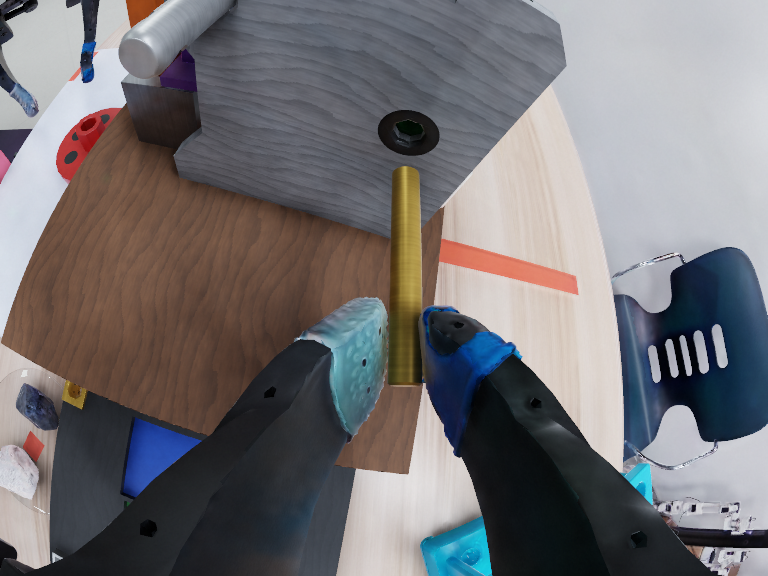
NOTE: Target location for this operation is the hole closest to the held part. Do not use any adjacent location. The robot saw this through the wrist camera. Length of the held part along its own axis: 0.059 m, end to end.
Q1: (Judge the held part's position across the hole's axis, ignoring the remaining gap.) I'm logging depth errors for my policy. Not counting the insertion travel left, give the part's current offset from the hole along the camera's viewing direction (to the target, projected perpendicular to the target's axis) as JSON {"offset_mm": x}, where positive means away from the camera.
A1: {"offset_mm": 8.2}

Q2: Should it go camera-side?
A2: Yes.

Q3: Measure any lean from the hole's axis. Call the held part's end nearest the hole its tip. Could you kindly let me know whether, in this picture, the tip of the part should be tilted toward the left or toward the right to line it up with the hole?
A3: The tip should be tilted toward the right.

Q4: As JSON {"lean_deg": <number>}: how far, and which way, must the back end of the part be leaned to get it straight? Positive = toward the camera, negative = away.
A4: {"lean_deg": 2}

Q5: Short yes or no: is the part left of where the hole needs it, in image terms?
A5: No

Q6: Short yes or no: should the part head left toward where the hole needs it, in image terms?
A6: Yes
